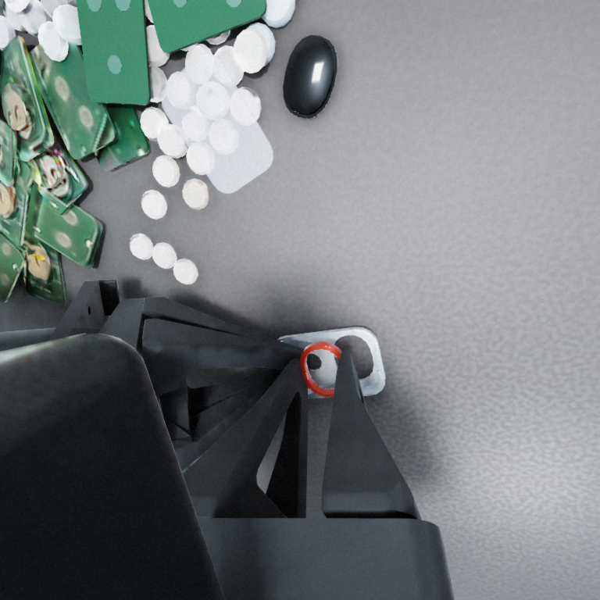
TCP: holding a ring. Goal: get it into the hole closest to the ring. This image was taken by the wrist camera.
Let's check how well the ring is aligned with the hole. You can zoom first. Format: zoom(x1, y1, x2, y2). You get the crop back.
zoom(240, 280, 450, 490)
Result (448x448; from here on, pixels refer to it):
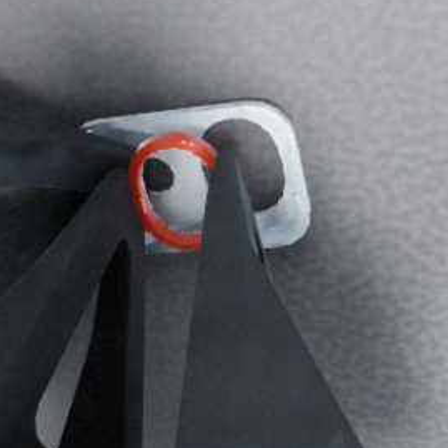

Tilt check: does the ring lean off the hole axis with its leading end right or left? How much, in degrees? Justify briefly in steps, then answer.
Leading end at (182,187)
10 mm back along its center line: (176,213)
If it were straight, that would be at (173,213)
The difference has a component of 2.6 px right
At about 4.83 px/mm, that's 2.6 / 4.83 = 0.5 mm
Its rear end leans asin(0.5 / 10) = 3° that way, so its leading end points left
Answer: left, 3°

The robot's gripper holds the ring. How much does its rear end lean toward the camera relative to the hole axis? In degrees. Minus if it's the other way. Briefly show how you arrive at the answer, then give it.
If it were straight, the ring would be seen about 34° from end-on
It's seen about 34° from end-on
Its rear end leans 34 - 34 = 0°
Answer: 0

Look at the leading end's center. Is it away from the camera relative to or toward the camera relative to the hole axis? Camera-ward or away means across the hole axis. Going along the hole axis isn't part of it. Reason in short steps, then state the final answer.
Leading end at (182,187), hole at (185,184)
Gap along the axis ≈ 4.7 mm
Pushed straight in, it lands at (186,176)
Its miss has a component of 8.0 px toward the camera
Scale that way ≈ 3.67 px/mm
Offset = 8.0 / 3.67 = 2.2 mm
Answer: toward

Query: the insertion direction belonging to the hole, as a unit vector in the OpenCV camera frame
[0.26, -0.35, 0.90]

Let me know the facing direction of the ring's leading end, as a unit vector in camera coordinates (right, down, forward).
[0.21, -0.36, 0.91]

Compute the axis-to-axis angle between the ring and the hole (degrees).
3°
